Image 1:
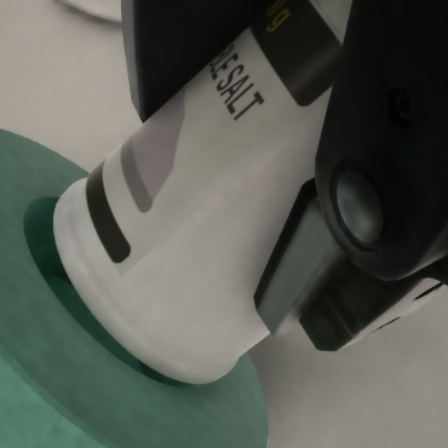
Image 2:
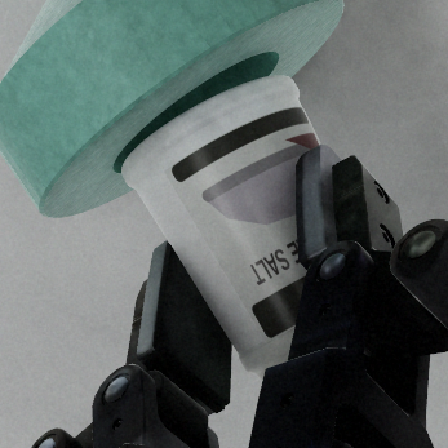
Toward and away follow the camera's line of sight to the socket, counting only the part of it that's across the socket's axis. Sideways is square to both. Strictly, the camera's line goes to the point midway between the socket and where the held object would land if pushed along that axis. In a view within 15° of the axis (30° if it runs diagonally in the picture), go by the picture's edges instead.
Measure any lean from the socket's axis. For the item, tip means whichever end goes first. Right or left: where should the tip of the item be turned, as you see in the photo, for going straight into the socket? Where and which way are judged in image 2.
left

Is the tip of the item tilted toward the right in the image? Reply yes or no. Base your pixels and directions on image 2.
yes

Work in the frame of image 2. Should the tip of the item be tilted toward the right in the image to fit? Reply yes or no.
no

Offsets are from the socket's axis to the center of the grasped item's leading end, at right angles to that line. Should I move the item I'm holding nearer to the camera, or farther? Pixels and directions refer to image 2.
I should move it nearer.

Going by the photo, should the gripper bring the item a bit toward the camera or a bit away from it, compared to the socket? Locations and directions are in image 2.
A bit toward the camera, 3.2 mm.

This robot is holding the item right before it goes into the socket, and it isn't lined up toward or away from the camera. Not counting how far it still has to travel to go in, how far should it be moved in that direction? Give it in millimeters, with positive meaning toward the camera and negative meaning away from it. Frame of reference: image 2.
+3.2 mm
